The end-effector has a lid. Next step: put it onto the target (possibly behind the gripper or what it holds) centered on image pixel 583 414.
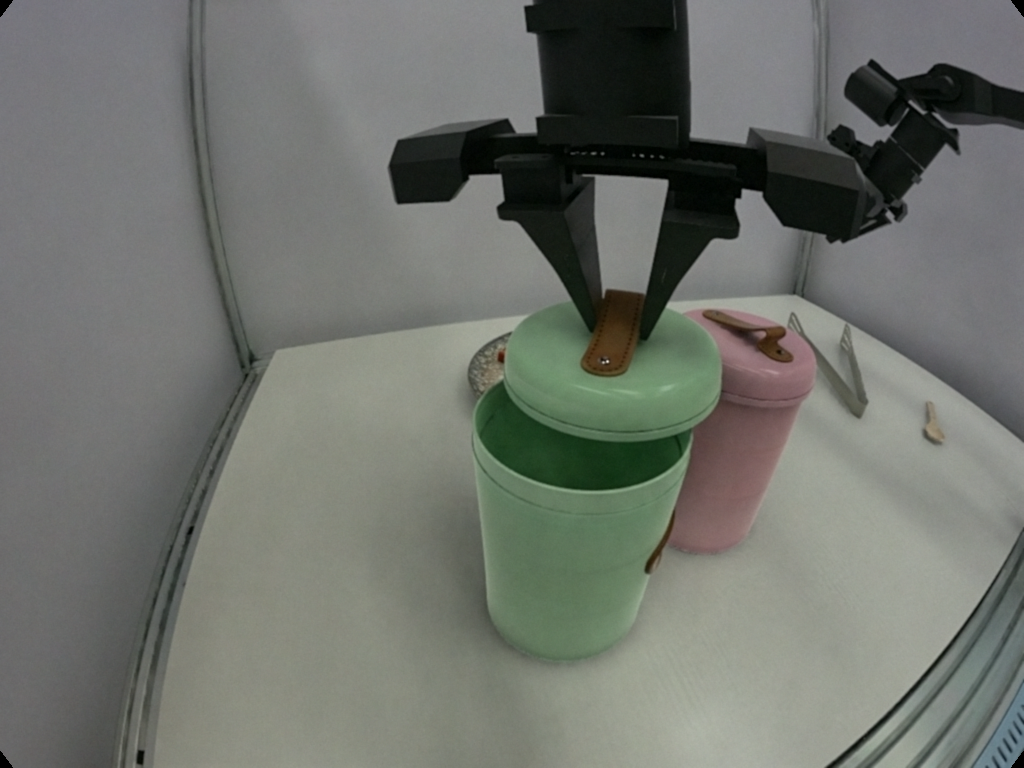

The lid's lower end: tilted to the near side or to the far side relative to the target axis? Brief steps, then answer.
Lower end at (612, 371)
30 mm back along its center line: (616, 318)
If it were straight, that would be at (618, 317)
The difference has a component of 0.9 px to the near side
At about 0.75 px/mm, that's 0.9 / 0.75 = 1.2 mm
Its tail end leans asin(1.2 / 30) = 2° that way, so its lower end points to the far side
So: Far side
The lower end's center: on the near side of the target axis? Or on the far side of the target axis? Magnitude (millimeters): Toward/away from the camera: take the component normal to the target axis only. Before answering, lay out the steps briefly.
Lower end at (612, 371), target at (583, 414)
Gap along the axis ≈ 7.0 mm
Pushed straight on, it lands at (611, 383)
Its miss has a component of 33.3 px to the far side
Scale that way ≈ 1.07 px/mm
Offset = 33.3 / 1.07 = 31.1 mm
So: Far side, 31.1 mm
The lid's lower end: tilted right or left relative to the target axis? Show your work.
Lower end at (612, 371)
30 mm back along its center line: (616, 318)
If it were straight, that would be at (618, 317)
The difference has a component of 2.0 px left
At about 2.05 px/mm, that's 2.0 / 2.05 = 1.0 mm
Its tail end leans asin(1.0 / 30) = 2° that way, so its lower end points right
So: Right
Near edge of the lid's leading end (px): (608, 441)
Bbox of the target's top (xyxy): [471, 362, 692, 492]
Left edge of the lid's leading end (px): (506, 364)
